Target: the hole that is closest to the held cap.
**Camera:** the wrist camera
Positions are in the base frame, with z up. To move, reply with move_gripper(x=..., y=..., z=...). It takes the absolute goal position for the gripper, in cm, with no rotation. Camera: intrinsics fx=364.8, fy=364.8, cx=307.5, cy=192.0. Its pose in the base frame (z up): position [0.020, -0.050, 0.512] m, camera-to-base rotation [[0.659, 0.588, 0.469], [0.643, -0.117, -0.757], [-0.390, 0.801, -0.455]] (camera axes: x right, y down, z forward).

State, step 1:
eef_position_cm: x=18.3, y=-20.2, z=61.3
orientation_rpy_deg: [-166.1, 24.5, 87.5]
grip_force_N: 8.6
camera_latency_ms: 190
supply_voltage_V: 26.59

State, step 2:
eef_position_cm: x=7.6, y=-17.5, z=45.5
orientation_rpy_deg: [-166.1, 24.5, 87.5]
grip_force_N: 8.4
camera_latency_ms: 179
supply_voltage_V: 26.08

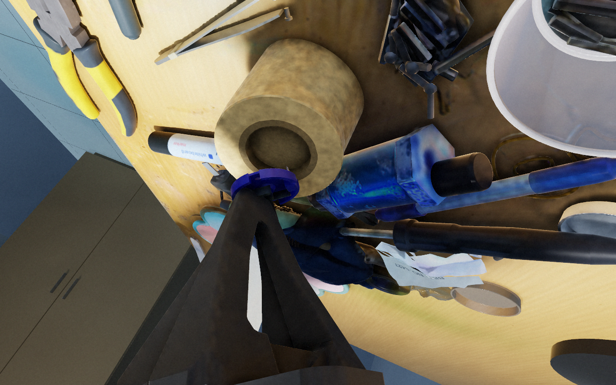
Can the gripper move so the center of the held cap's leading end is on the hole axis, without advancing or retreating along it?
move_gripper(x=8.0, y=-17.5, z=45.5)

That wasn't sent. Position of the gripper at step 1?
x=18.3, y=-20.2, z=61.3
